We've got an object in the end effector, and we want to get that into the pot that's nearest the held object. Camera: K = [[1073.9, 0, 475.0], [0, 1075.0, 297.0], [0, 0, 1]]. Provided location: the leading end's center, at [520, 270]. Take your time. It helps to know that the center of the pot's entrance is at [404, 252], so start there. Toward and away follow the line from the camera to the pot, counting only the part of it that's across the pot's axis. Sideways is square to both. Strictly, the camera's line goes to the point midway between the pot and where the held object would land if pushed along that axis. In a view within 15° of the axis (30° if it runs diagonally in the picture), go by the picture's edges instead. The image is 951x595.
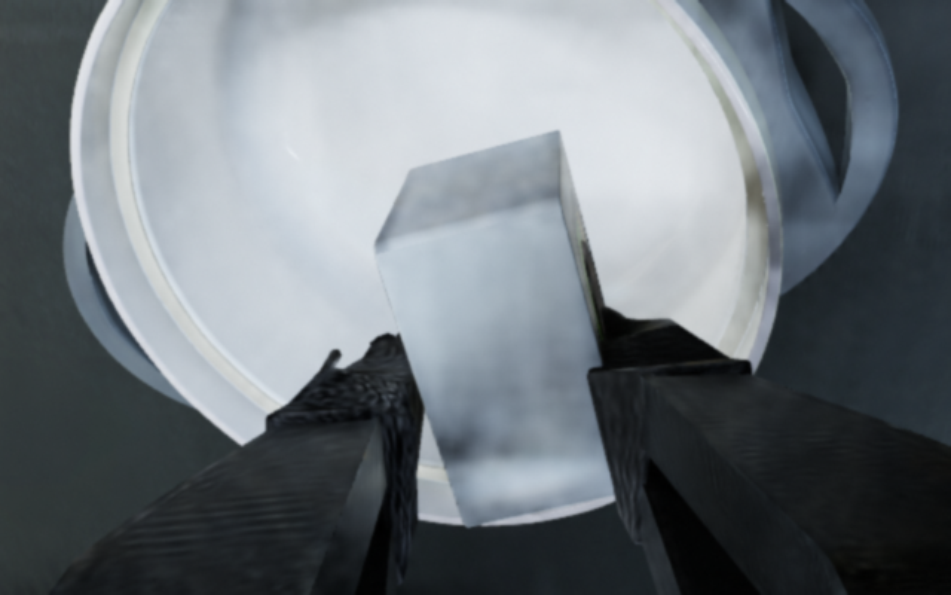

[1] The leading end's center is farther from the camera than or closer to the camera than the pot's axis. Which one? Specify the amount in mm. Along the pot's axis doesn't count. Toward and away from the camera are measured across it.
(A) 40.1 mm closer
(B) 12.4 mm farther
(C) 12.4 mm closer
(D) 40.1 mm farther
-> C
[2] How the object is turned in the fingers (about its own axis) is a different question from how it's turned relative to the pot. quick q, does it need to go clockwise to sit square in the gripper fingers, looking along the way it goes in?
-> yes
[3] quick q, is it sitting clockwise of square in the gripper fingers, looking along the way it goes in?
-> no
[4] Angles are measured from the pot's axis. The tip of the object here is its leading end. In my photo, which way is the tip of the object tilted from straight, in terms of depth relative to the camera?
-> Away from the camera
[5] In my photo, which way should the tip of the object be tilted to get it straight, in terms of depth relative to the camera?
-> Toward the camera
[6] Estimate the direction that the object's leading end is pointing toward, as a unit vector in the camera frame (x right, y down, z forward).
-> [0.07, -0.37, 0.93]
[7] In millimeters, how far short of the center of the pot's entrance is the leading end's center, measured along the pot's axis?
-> 8.3 mm
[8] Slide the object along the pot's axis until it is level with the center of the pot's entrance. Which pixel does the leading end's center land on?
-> [531, 242]
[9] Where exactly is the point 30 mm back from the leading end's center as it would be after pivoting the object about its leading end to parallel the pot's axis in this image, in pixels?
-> [470, 391]
